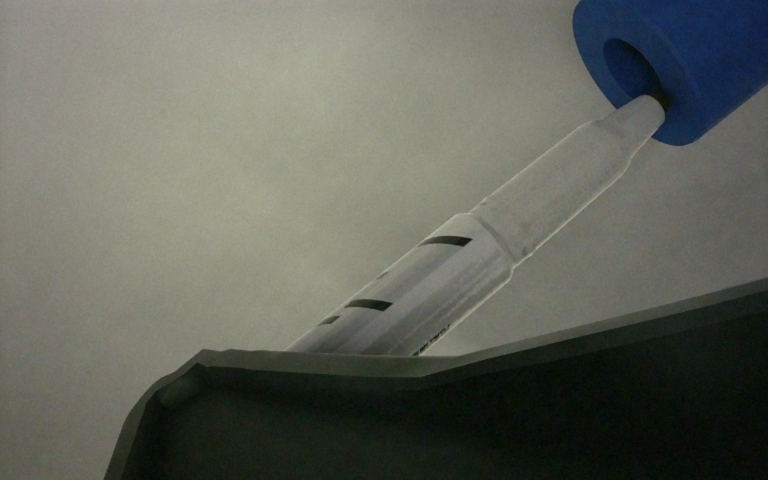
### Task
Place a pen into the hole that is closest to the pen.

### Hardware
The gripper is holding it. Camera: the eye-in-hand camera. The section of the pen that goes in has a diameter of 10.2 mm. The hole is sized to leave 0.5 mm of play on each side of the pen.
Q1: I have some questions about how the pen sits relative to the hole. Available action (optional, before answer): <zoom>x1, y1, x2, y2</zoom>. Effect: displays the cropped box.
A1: <zoom>418, 0, 768, 350</zoom>
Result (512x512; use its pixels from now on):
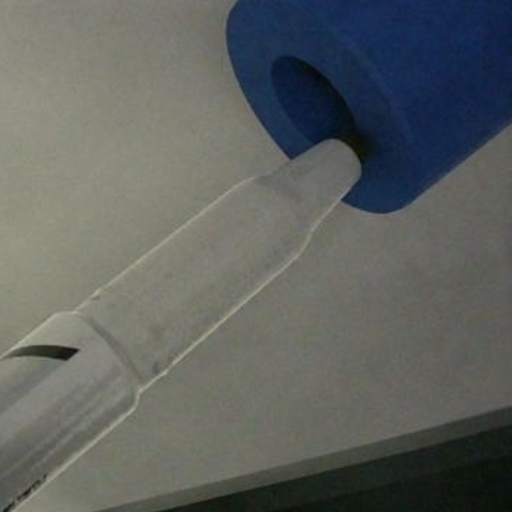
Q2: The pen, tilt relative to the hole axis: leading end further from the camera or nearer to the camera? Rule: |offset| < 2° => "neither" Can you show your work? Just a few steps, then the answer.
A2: If it were straight, the pen would be seen about 65° from end-on
It's seen about 56° from end-on
Its tail end leans 65 - 56 = 9° nearer to the camera, so its leading end points further from the camera
Final answer: further
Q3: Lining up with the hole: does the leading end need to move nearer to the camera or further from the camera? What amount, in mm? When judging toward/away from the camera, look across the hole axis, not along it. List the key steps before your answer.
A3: Leading end at [361, 143], hole at [314, 108]
Gap along the axis ≈ 0.1 mm
Pushed straight in, it lands at [362, 142]
Its miss has a component of 15.7 px nearer to the camera
Scale that way ≈ 5.03 px/mm
Offset = 15.7 / 5.03 = 3.1 mm
Final answer: 3.1 mm further
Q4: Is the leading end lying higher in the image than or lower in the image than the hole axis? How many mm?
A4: 5.1 mm lower
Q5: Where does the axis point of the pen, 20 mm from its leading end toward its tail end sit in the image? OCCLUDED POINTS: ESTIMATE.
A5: [198, 277]
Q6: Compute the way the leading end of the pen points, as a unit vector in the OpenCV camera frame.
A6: [0.76, -0.60, 0.23]
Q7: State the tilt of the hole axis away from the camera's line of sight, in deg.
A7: 65
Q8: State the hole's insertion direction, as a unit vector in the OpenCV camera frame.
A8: [0.79, -0.61, 0.09]
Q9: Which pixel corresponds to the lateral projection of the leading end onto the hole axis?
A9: [313, 108]
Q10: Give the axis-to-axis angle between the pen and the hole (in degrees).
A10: 9
